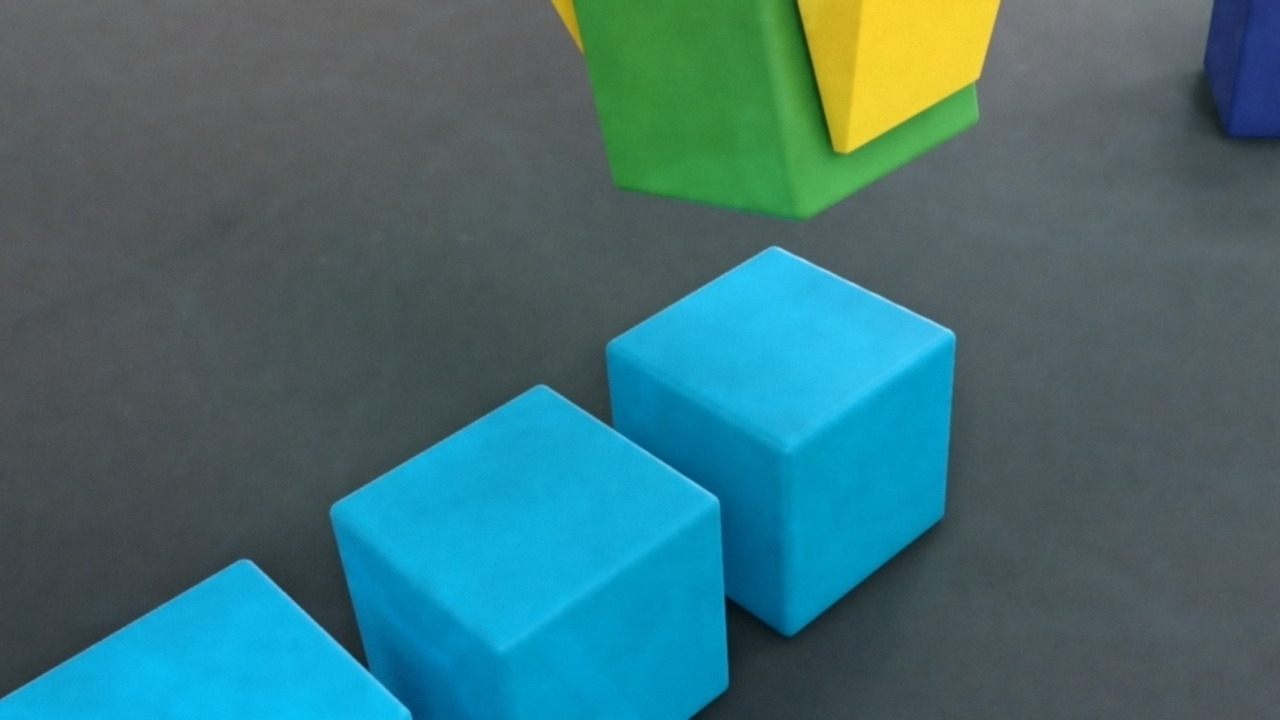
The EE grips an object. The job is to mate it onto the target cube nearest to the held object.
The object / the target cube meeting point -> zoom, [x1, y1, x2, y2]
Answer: [550, 0, 1200, 650]
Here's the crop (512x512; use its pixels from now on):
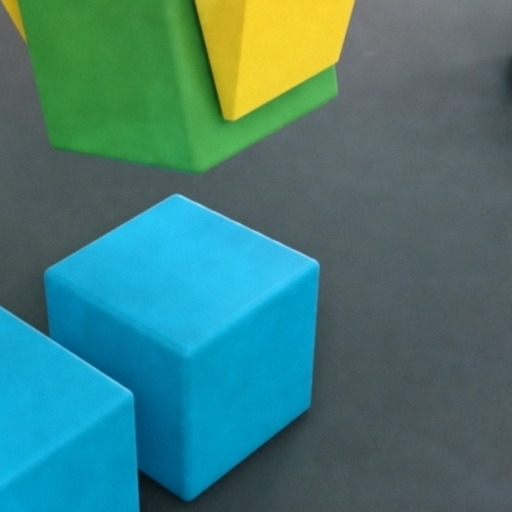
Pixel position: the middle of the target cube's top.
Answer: (180, 264)
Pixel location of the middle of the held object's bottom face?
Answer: (192, 124)
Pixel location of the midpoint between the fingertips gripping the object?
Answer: (186, 79)
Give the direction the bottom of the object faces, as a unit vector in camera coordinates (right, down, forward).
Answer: [0.21, 0.88, 0.42]
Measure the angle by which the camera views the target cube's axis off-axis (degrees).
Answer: 54°
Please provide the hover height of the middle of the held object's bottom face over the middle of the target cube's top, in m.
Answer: 0.0211 m
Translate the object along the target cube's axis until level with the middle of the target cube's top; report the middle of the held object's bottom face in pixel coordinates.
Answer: (193, 245)
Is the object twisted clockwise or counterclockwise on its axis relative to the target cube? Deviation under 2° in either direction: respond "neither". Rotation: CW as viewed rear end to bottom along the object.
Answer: neither
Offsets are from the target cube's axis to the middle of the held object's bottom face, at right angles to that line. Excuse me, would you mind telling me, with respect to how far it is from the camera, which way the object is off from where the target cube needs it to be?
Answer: Too far from the camera
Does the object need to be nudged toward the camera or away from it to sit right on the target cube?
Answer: Toward it
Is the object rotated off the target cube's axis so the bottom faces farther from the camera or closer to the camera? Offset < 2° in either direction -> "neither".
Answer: Closer
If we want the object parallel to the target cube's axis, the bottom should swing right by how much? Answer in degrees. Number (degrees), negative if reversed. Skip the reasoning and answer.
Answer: -9
